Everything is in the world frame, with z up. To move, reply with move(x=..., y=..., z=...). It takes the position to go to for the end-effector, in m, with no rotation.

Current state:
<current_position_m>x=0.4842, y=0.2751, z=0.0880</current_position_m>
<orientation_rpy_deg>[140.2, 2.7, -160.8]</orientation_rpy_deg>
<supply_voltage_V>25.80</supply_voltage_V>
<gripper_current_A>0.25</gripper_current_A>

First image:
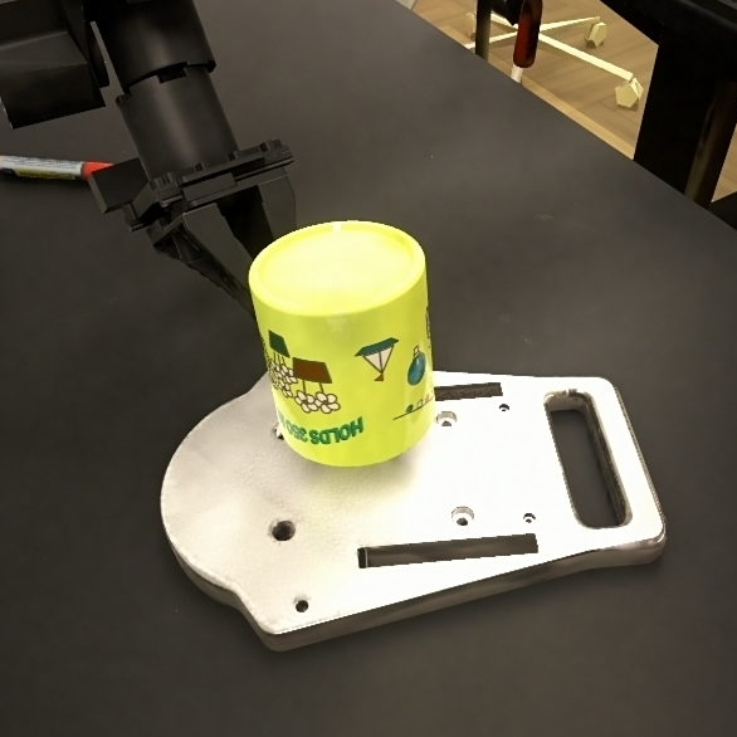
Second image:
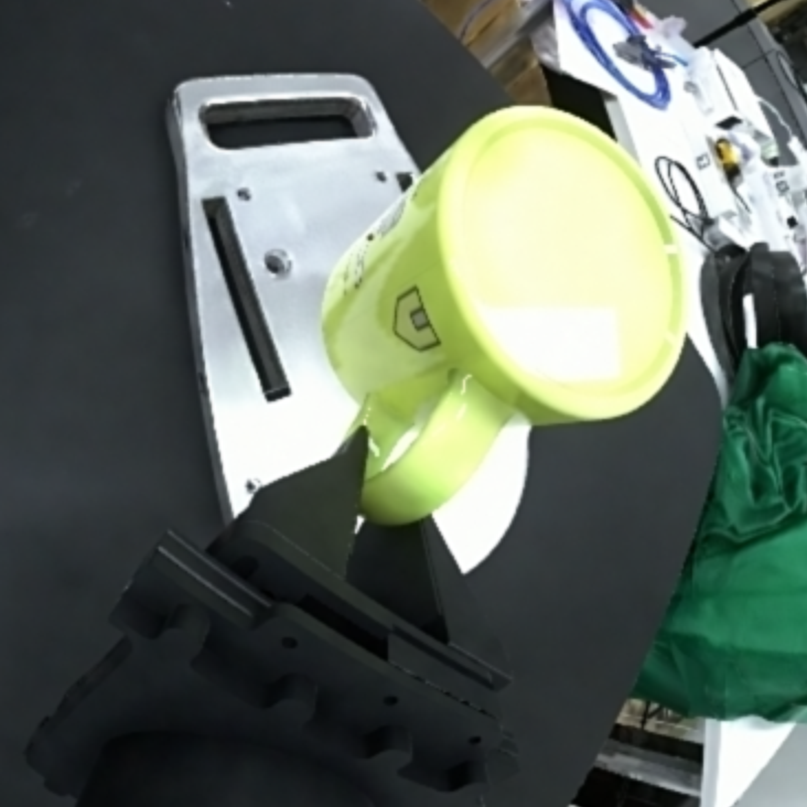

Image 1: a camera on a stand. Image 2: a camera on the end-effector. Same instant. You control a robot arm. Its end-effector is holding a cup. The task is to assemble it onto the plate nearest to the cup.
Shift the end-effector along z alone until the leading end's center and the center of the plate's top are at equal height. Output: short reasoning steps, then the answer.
Now at x=0.4842, y=0.2751, z=0.0880
Move by x=0.0000, y=0.0000, z=-0.0480
x: 0.4842 + 0.0000 = 0.4842
y: 0.2751 + 0.0000 = 0.2751
z: 0.0880 - 0.0480 = 0.0400
So: move(x=0.4842, y=0.2751, z=0.0400)
